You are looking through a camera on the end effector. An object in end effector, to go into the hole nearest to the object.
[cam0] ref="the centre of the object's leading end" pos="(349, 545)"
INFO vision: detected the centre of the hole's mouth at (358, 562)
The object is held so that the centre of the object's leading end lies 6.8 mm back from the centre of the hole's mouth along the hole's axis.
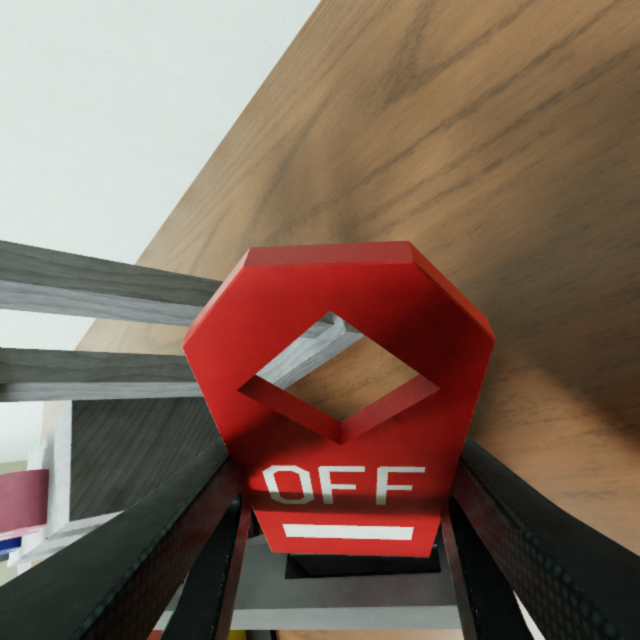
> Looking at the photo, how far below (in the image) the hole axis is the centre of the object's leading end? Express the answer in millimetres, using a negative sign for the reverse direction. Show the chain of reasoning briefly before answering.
Leading end at (349, 545), hole at (358, 562)
Gap along the axis ≈ 6.8 mm
Pushed straight in, it lands at (356, 553)
Its miss has a component of 8.7 px up in the image
Scale that way ≈ 3.83 px/mm
Offset = 8.7 / 3.83 = 2.3 mm
So: -2.3

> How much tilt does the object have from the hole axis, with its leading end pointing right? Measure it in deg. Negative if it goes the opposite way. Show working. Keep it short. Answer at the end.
Leading end at (349, 545)
50 mm back along its center line: (342, 450)
If it were straight, that would be at (275, 453)
The difference has a component of 64.8 px right
At about 4.7 px/mm, that's 64.8 / 4.7 = 13.8 mm
Its tail end leans asin(13.8 / 50) = 16° that way, so its leading end points left
So: -16

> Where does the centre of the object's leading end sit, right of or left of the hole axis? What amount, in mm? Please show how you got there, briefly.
Leading end at (349, 545), hole at (358, 562)
Gap along the axis ≈ 6.8 mm
Pushed straight in, it lands at (356, 553)
Its miss has a component of 1.3 px left
Scale that way ≈ 3.32 px/mm
Offset = 1.3 / 3.32 = 0.4 mm
So: Left, 0.4 mm

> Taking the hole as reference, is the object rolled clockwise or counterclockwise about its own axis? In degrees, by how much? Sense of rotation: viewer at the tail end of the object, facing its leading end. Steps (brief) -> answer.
Across its leading end, its midline runs from (272, 542) to (428, 547)
Matched to the hole, that would run from (272, 541) to (428, 548)
So it's rolled about 1° counterclockwise
So: Counterclockwise, 1 degree

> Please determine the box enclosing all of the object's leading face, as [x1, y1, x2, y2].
[271, 533, 430, 557]

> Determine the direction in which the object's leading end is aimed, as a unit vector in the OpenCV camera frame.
[0.08, 0.76, 0.65]

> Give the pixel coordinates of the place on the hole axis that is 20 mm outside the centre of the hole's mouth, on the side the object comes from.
(335, 535)
